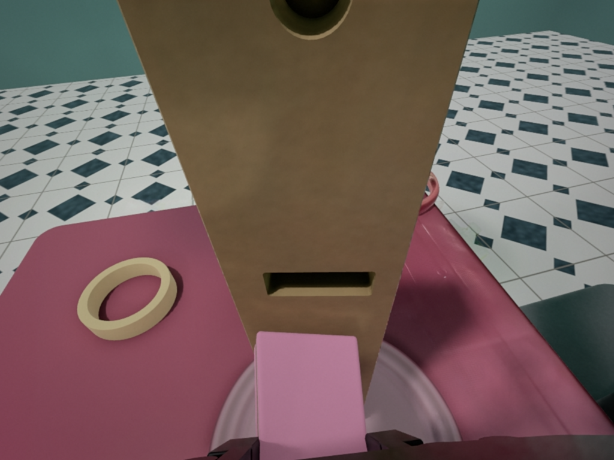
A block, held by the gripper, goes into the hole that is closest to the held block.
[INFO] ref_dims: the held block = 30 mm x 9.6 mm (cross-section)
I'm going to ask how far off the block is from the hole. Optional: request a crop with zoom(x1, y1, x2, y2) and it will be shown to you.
zoom(150, 160, 450, 460)
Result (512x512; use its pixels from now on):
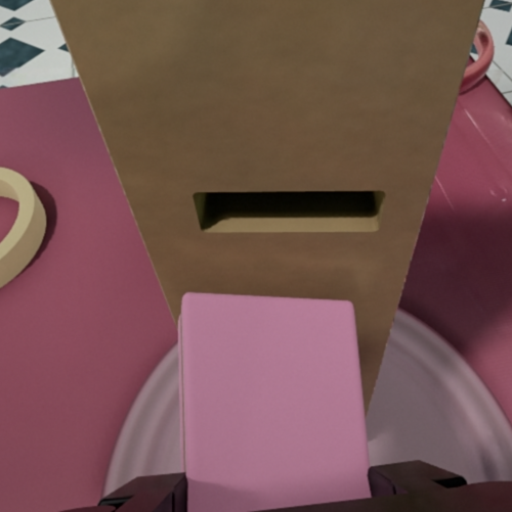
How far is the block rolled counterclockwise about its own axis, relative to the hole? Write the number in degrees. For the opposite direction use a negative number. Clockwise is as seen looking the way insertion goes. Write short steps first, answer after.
Across its leading end, its midline runs from [181, 302] to [345, 312]
Matched to the hole, that would run from [181, 313] to [349, 302]
So it's rolled about 14° clockwise
So: -14
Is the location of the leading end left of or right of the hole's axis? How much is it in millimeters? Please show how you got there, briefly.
Leading end at [265, 307], hole at [288, 212]
Gap along the axis ≈ 10.5 mm
Pushed straight in, it lands at [267, 255]
Its miss has a component of 21.0 px left
Scale that way ≈ 5.44 px/mm
Offset = 21.0 / 5.44 = 3.9 mm
So: left, 3.9 mm
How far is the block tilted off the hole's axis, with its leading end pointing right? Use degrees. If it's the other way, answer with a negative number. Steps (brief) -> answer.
Leading end at [265, 307]
20 mm back along its center line: [271, 433]
If it were straight, that would be at [262, 435]
The difference has a component of 9.4 px right
At about 6.68 px/mm, that's 9.4 / 6.68 = 1.4 mm
Its rear end leans asin(1.4 / 20) = 4° that way, so its leading end points left
So: -4
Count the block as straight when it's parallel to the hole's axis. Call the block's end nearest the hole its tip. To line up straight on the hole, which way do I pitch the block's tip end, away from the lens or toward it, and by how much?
Toward the lens, 2°
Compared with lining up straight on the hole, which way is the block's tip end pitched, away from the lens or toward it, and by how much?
Away from the lens, 2°
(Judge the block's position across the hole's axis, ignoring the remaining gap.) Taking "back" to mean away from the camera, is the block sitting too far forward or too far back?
too far back
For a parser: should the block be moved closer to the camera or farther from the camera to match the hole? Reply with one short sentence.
It should be moved closer to the camera.
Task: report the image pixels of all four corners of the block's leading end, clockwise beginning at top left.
[183, 288], [353, 299], [338, 324], [178, 316]
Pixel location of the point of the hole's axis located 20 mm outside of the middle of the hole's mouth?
[289, 325]
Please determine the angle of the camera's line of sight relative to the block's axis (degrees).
62°
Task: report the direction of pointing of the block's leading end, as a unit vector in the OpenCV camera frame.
[-0.05, -0.67, 0.75]
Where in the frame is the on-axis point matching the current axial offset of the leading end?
[289, 267]
